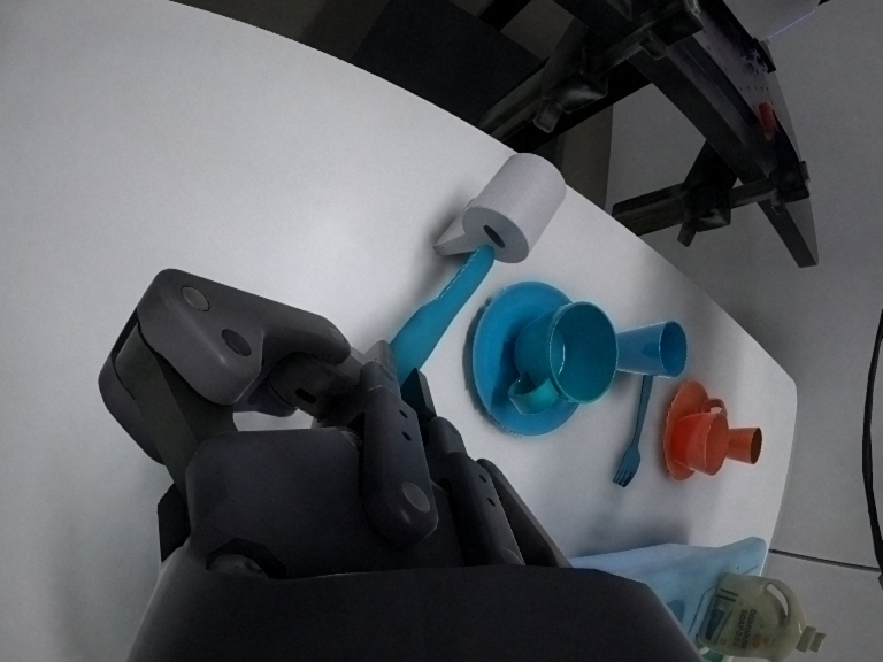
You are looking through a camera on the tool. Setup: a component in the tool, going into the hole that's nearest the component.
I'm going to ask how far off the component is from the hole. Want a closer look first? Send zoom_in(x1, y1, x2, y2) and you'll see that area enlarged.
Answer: zoom_in(410, 210, 540, 340)
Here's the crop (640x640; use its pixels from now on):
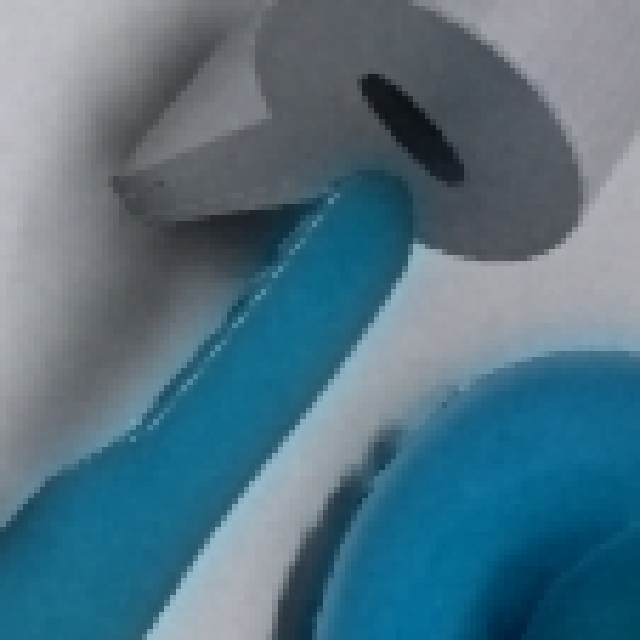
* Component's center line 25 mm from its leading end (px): [280, 341]
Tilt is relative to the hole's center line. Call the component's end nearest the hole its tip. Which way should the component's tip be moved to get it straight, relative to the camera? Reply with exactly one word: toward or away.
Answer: toward
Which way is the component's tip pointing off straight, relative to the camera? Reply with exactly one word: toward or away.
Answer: away
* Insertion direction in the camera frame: [0.54, -0.77, 0.33]
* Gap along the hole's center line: 2 mm
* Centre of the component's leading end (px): [400, 186]
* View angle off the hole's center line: 56°
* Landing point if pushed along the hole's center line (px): [410, 172]
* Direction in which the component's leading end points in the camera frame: [0.51, -0.69, 0.50]
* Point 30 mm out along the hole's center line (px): [253, 352]
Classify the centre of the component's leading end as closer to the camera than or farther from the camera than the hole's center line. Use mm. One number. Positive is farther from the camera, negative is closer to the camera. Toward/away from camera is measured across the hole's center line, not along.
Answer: 7
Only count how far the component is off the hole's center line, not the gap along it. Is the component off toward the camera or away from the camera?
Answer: away from the camera
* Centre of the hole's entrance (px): [413, 129]
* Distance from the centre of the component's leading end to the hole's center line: 7 mm
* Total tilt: 11°
